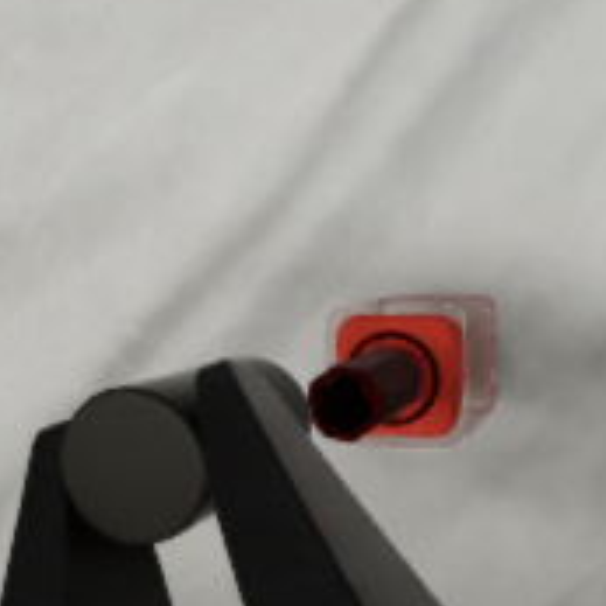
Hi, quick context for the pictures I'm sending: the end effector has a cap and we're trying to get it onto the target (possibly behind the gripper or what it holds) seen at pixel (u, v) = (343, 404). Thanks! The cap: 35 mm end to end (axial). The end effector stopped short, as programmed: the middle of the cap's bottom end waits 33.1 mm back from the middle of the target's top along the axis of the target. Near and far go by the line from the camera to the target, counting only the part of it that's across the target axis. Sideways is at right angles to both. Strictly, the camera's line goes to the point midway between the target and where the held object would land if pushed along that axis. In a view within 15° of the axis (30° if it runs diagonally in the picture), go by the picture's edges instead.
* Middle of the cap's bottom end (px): [250, 419]
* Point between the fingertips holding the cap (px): [143, 408]
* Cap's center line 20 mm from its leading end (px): [188, 444]
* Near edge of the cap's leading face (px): [305, 393]
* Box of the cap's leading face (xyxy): [191, 356, 312, 480]
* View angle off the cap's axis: 23°
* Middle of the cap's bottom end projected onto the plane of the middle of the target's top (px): [325, 387]
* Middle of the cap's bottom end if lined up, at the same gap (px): [271, 440]
